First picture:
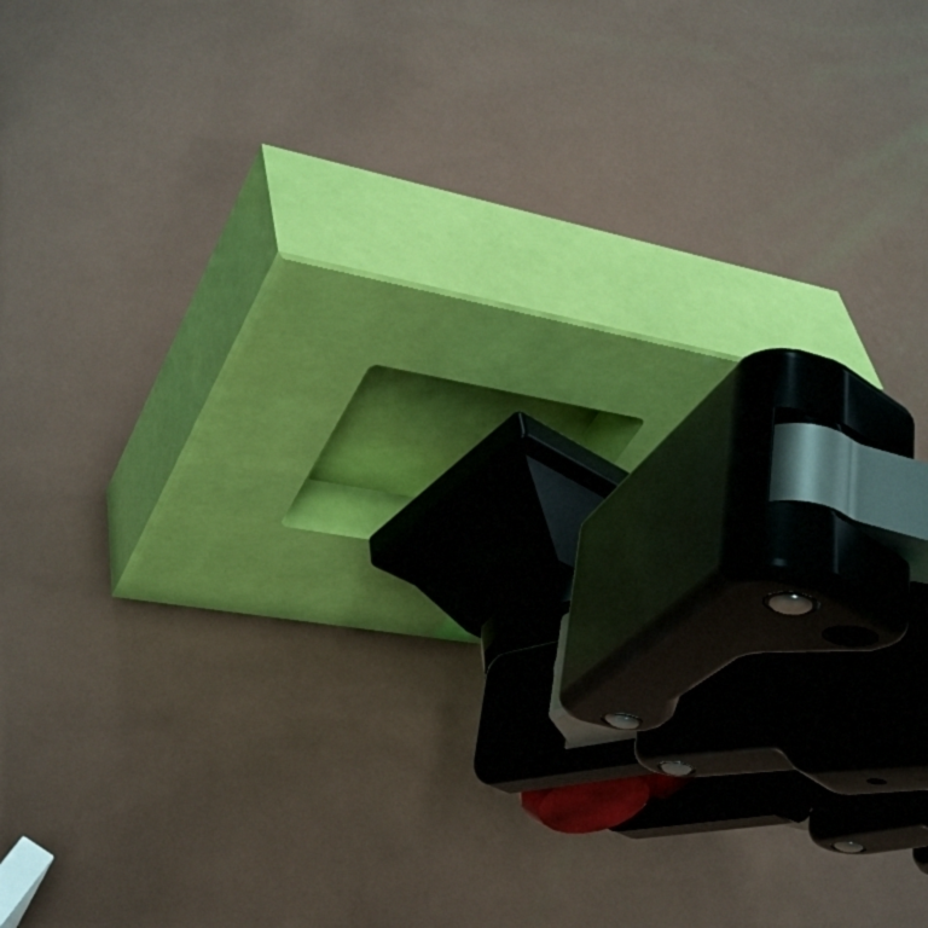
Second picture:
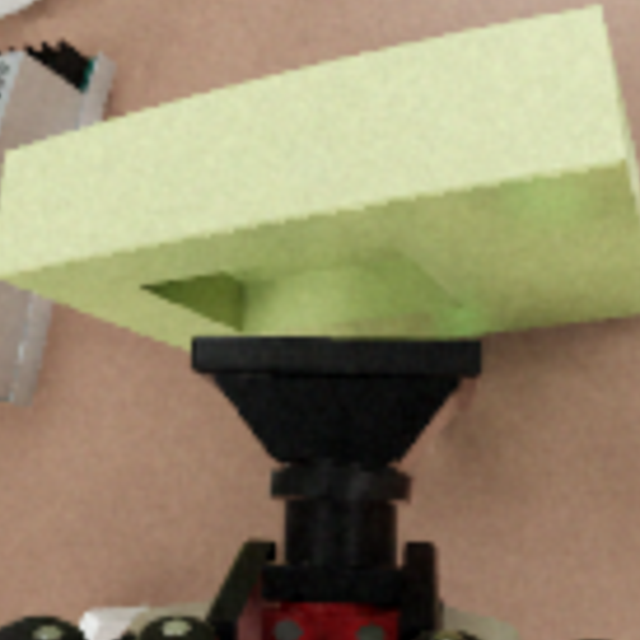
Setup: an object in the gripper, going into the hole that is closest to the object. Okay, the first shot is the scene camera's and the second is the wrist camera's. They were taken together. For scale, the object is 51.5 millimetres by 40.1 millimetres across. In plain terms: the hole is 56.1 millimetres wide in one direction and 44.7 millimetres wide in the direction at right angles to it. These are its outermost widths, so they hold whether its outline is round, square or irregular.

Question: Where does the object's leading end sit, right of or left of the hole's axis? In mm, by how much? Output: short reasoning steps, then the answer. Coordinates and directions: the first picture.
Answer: Leading end at x=543, y=527, hole at x=461, y=473
Gap along the axis ≈ 15.8 mm
Pushed straight in, it lands at x=525, y=462
Its miss has a component of 64.8 px right
Scale that way ≈ 5.33 px/mm
Offset = 64.8 / 5.33 = 12.2 mm
=> 12.2 mm right
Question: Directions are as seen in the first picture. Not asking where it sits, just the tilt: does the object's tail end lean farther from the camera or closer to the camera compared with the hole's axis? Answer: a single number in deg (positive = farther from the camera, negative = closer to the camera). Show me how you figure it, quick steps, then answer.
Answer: Leading end at x=543, y=527
50 mm back along its center line: x=595, y=758
If it were straight, that would be at x=606, y=764
The difference has a component of 7.8 px closer to the camera
At about 3.05 px/mm, that's 7.8 / 3.05 = 2.6 mm
Its tail end leans asin(2.6 / 50) = 3° that way, so its leading end points farther from the camera
=> -3
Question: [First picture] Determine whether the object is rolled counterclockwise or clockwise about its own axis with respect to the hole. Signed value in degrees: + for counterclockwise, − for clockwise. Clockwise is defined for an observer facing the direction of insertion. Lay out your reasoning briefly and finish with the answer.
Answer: Across its leading end, its midline runs from x=469, y=586 to x=621, y=464
Matched to the hole, that would run from x=495, y=595 to x=594, y=454
So it's rolled about 17° clockwise
=> -17
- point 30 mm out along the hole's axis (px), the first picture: x=491, y=601
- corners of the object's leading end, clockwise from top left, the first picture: x=364, y=536, x=517, y=404, x=715, y=518, x=565, y=632
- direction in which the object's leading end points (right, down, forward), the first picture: [-0.14, -0.72, 0.68]
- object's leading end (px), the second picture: x=345, y=359
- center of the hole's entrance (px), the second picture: x=306, y=296
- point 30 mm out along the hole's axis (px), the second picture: x=308, y=438
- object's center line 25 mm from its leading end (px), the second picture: x=340, y=487
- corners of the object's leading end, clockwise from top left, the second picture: x=190, y=332, x=482, y=336, x=472, y=381, x=239, y=377
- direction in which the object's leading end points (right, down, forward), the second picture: [0.02, -0.96, 0.29]
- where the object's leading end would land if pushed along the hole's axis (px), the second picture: x=343, y=282
